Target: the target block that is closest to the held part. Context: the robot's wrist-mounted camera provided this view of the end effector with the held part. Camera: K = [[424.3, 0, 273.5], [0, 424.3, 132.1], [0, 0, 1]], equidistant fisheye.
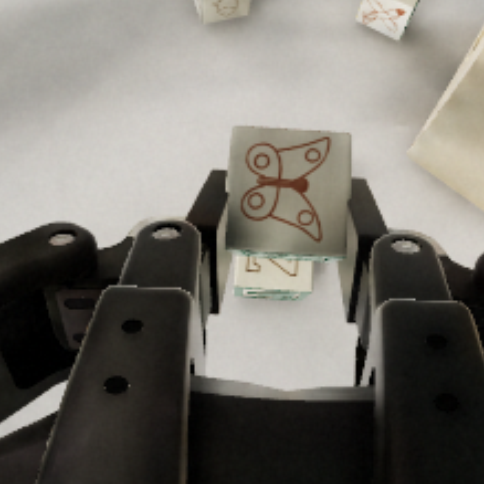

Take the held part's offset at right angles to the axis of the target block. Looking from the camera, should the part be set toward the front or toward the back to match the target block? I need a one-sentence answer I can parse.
It should be set toward the front.
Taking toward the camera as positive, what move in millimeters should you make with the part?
3.9 mm
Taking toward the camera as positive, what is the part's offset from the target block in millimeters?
-3.9 mm
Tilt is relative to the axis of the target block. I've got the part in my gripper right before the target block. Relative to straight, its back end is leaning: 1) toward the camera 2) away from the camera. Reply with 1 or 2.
1
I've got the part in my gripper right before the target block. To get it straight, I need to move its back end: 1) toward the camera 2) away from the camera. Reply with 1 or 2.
2
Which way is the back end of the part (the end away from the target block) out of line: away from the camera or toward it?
Toward it
